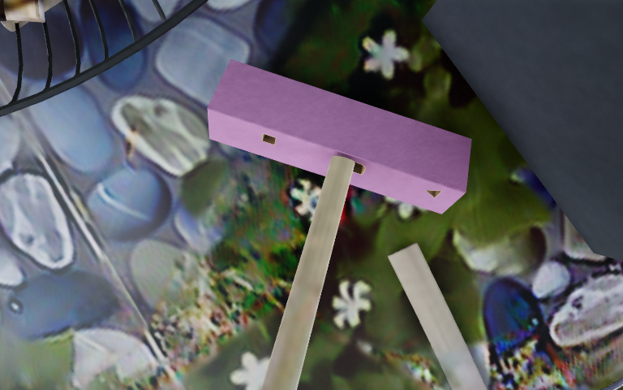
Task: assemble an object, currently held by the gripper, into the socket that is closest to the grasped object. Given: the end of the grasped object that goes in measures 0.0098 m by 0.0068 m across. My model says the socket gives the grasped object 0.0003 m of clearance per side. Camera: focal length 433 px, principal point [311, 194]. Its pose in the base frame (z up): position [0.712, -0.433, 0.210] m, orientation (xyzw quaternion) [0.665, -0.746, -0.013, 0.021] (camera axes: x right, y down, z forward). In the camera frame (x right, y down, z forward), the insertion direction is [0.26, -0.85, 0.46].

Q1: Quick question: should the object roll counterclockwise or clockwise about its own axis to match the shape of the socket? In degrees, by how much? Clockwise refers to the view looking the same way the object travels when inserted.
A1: clockwise, 6 deg
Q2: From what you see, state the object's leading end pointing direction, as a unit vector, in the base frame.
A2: [0.68, -0.33, -0.65]
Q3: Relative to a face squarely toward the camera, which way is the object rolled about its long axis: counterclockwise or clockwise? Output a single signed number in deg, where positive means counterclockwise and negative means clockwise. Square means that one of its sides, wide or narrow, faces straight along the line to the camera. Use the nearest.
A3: 1
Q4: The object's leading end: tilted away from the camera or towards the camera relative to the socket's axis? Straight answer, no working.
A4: away
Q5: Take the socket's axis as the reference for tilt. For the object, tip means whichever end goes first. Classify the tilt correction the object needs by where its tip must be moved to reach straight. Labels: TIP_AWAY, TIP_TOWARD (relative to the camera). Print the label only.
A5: TIP_TOWARD
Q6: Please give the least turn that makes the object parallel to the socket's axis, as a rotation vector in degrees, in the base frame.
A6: [-4, -10, 1]
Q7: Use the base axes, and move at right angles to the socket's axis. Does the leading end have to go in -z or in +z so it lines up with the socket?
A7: -z
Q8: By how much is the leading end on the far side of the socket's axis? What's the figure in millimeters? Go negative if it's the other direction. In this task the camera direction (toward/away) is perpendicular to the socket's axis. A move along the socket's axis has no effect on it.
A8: -5.1
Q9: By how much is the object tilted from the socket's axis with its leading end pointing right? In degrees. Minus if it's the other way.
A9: 0
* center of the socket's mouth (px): [352, 166]
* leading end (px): [342, 161]
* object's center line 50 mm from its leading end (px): [314, 265]
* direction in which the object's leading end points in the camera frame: [0.24, -0.75, 0.62]
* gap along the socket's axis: 2.1 mm
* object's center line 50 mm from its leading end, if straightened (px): [311, 277]
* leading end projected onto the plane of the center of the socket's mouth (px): [344, 157]
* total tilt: 11 deg
